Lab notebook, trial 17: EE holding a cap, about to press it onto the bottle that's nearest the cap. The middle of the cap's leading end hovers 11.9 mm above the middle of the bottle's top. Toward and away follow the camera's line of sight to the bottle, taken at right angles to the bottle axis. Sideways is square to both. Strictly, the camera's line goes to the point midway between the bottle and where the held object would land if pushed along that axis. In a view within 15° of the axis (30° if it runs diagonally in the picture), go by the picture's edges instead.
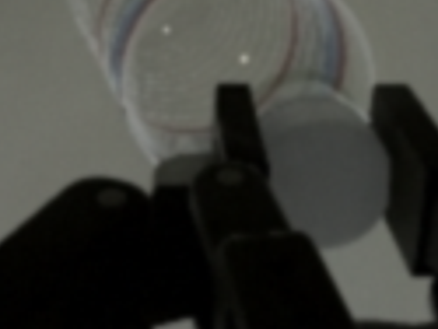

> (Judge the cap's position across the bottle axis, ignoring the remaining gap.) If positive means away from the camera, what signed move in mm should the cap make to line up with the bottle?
+1 mm
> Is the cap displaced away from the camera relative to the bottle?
No
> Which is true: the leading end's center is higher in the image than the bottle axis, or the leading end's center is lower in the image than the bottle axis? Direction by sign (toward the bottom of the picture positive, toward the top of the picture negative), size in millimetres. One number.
+2
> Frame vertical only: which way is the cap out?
Toward the bottom
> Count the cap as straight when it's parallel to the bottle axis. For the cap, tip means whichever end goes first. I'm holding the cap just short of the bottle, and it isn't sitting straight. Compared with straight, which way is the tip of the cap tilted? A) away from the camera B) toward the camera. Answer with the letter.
A
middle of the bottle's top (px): (298, 133)
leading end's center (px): (308, 159)
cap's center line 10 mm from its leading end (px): (317, 178)
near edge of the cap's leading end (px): (262, 112)
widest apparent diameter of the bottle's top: 135 px
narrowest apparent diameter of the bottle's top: 115 px
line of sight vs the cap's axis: 24.3°
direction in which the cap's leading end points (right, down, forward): [0.01, -0.29, 0.96]
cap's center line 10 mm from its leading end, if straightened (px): (328, 180)
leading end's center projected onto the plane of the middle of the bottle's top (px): (286, 137)
